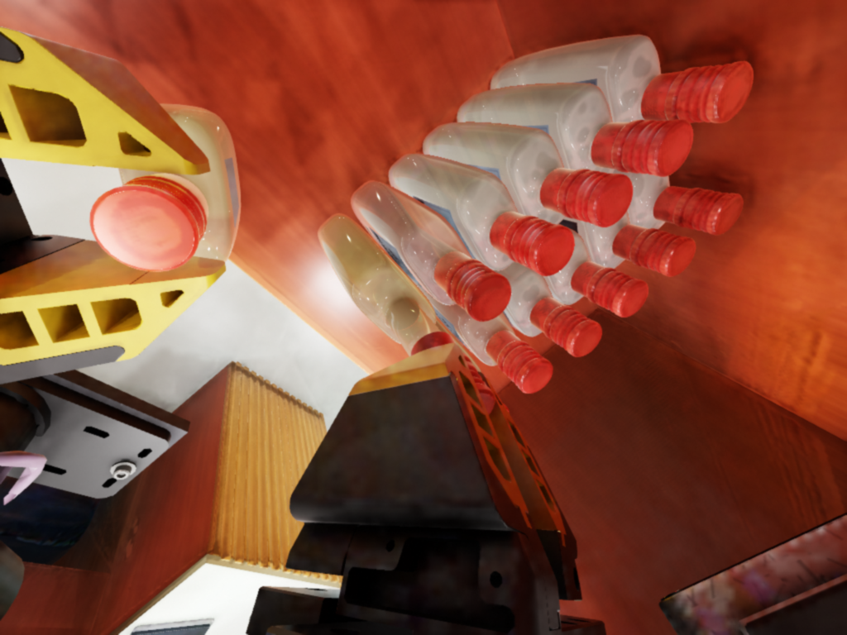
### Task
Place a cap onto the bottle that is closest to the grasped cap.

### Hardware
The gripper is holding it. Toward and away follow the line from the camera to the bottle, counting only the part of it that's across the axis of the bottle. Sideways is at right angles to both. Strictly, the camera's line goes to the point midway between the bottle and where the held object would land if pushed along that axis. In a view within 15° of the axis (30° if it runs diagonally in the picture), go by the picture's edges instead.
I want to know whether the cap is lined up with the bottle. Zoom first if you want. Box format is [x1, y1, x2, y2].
[380, 300, 480, 400]
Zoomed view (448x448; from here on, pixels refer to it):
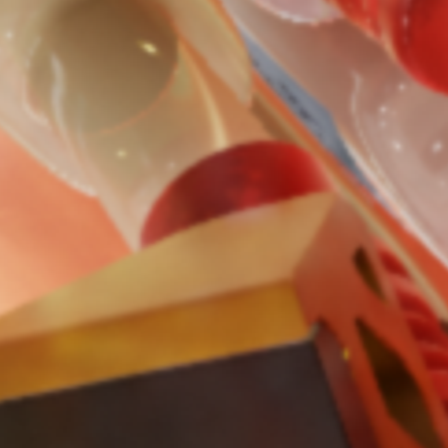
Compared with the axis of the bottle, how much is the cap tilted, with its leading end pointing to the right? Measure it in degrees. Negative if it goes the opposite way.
5
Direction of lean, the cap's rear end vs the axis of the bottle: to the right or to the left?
left
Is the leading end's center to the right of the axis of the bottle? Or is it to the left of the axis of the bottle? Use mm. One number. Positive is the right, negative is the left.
1
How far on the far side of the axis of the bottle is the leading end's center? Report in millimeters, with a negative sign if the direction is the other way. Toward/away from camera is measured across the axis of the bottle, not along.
1
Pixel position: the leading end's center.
x=235, y=221
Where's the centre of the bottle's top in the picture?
x=208, y=201
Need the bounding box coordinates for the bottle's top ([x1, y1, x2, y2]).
[124, 122, 290, 276]
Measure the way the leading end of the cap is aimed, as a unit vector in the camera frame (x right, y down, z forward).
[-0.35, -0.56, 0.75]
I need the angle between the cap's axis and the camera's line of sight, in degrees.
47 degrees
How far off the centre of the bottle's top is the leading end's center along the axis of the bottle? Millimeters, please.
4 mm
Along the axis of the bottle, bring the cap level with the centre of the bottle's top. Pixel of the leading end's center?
x=219, y=200
